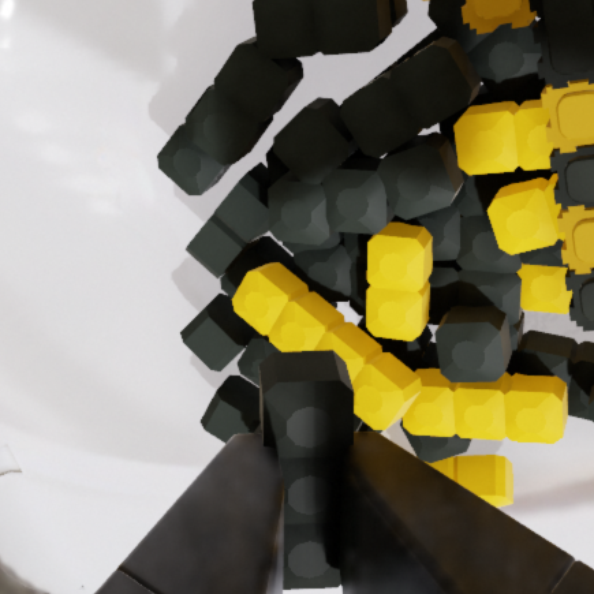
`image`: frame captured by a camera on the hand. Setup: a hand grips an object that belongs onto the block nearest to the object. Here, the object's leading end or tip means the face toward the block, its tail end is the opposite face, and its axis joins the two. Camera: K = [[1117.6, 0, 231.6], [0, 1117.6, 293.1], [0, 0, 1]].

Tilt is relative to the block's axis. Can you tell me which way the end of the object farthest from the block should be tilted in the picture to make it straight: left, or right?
Left
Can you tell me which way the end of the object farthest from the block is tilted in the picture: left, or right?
Right
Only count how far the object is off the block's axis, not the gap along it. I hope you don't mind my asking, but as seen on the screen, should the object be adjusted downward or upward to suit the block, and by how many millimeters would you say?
Upward, 2 mm
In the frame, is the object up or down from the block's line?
It's down from the line in the frame.
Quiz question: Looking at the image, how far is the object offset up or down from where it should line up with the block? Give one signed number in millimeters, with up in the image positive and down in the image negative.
-2 mm
